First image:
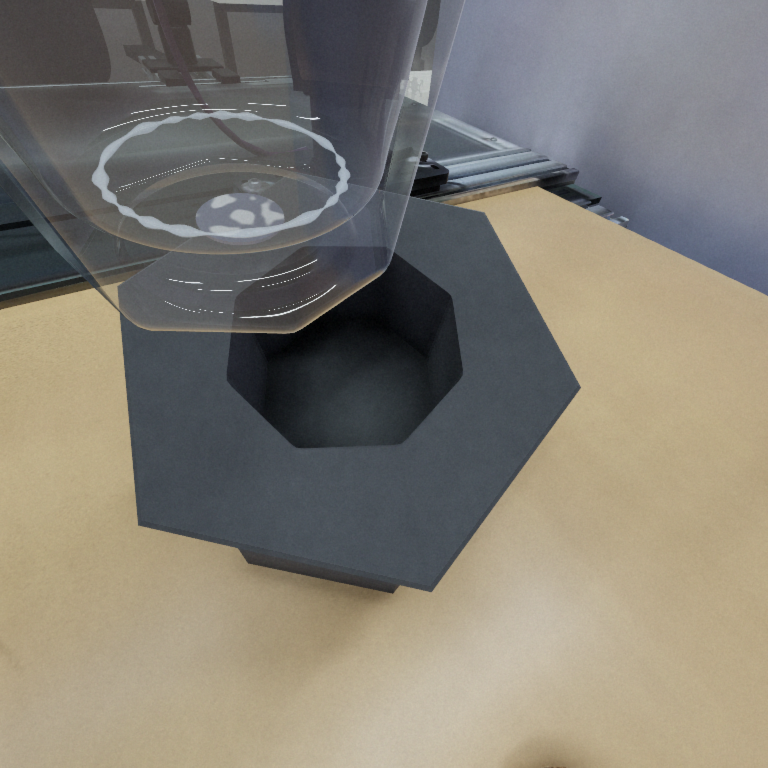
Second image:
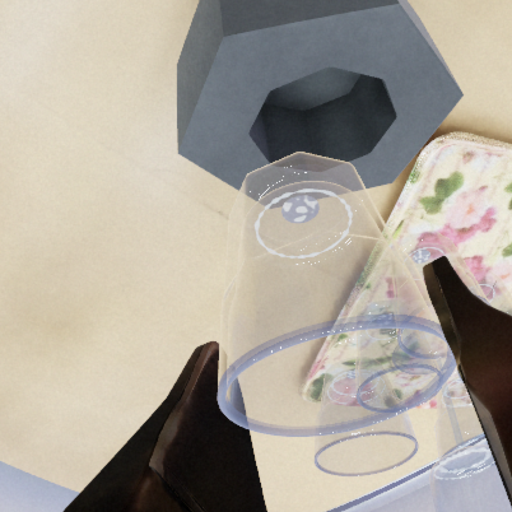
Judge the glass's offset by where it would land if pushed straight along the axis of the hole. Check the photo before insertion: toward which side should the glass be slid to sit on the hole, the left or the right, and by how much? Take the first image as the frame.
The right, 15.5 mm

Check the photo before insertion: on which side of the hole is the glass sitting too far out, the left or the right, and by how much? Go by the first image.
The left, 15.5 mm

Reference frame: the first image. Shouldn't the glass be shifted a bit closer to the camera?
Yes

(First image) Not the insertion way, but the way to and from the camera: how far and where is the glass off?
4.4 mm too far from the camera

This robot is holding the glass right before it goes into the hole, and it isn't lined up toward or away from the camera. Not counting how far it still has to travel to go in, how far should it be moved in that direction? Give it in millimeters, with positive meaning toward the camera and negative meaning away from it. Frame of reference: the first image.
+4.4 mm

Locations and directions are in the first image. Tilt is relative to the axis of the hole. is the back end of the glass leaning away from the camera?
yes

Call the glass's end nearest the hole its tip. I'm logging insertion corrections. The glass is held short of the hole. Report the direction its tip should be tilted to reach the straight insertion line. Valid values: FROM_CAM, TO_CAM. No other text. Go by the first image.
FROM_CAM

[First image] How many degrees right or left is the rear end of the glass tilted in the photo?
5.6° right.
